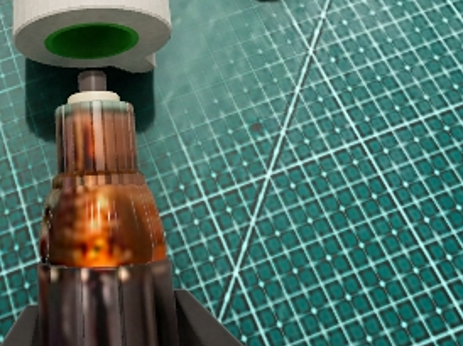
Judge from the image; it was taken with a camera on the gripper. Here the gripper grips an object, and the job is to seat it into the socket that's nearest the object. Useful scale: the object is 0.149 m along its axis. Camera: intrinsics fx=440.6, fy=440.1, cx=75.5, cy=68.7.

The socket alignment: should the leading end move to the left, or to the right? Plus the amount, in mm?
Right, 0.5 mm
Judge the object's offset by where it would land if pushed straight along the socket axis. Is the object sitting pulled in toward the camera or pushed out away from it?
Pushed out away from the camera, 3.0 mm.
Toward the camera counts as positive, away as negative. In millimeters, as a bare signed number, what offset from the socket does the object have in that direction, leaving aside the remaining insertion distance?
-3.0
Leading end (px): (91, 73)
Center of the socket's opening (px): (92, 42)
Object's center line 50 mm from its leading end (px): (104, 291)
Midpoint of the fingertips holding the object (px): (105, 319)
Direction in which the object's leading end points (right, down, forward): [-0.05, -0.96, 0.29]
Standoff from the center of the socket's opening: 7.2 mm
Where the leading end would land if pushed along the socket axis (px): (90, 47)
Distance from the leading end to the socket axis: 3.1 mm
